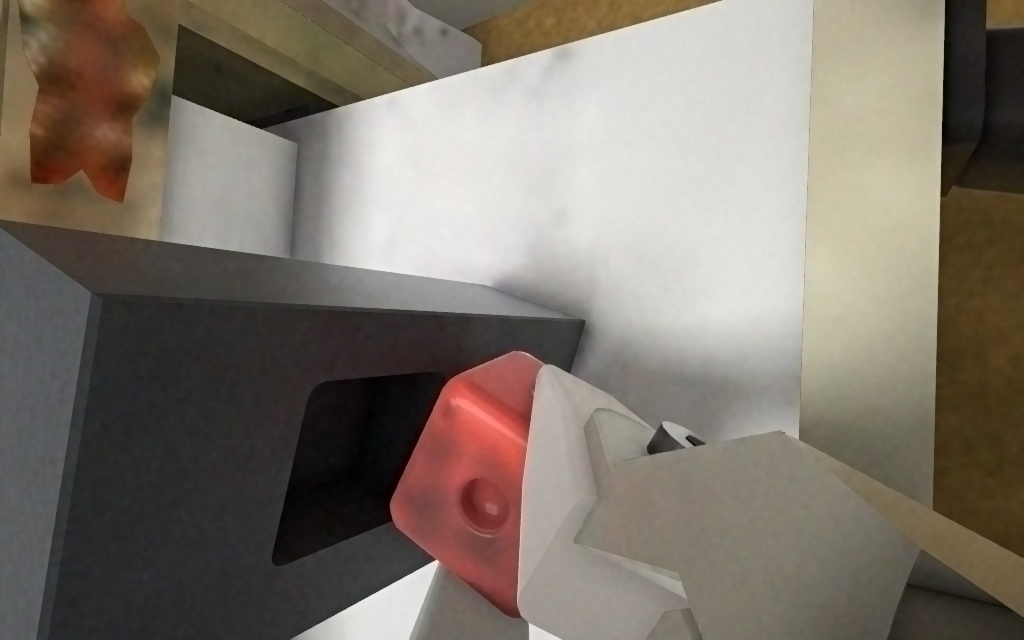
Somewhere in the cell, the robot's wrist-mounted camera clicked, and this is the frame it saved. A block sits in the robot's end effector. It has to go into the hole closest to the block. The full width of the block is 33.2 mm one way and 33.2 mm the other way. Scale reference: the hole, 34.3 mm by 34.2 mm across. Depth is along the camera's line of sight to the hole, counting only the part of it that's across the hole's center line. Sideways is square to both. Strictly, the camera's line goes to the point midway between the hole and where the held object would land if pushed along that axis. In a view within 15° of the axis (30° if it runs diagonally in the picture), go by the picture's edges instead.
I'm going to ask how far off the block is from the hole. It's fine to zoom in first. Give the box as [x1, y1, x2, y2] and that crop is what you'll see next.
[90, 120, 610, 640]
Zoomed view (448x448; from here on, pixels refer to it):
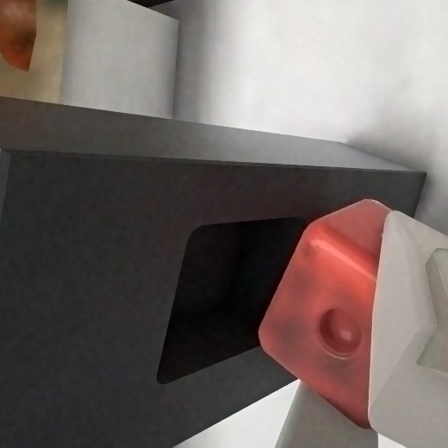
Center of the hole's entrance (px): (240, 292)
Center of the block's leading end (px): (313, 261)
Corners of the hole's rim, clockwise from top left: (190, 226), (308, 215), (275, 339), (153, 389)
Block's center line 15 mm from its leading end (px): (364, 297)
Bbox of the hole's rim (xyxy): [153, 215, 308, 389]
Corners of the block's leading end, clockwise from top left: (305, 218), (367, 193), (319, 290), (248, 342)
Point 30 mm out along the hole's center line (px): (345, 362)
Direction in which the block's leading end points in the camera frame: [-0.82, -0.50, 0.29]
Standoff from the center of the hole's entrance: 6.4 mm
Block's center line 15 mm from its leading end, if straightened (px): (363, 288)
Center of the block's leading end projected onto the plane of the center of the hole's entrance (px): (294, 250)
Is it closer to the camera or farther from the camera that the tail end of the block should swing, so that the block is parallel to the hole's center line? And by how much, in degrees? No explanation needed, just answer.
Closer, 16.5 degrees
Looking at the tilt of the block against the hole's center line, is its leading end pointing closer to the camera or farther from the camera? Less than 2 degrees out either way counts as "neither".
Closer
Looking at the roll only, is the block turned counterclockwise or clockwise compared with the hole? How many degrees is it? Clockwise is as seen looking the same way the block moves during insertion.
Counterclockwise, 3.3 degrees
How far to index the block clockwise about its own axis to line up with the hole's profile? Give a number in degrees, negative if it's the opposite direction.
3.3
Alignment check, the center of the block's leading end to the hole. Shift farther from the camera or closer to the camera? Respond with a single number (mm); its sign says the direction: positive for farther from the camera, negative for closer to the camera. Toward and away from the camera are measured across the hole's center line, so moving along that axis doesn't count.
-9.4
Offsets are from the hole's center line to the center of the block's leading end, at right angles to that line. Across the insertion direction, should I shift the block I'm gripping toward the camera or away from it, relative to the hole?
I should shift it toward the camera.
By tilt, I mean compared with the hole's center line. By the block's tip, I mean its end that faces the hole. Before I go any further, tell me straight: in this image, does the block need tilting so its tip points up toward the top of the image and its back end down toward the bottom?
No
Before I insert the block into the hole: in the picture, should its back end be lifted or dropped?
Lifted
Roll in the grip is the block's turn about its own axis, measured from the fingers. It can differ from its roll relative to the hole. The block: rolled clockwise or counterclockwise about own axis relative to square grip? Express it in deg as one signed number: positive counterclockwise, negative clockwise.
6.6
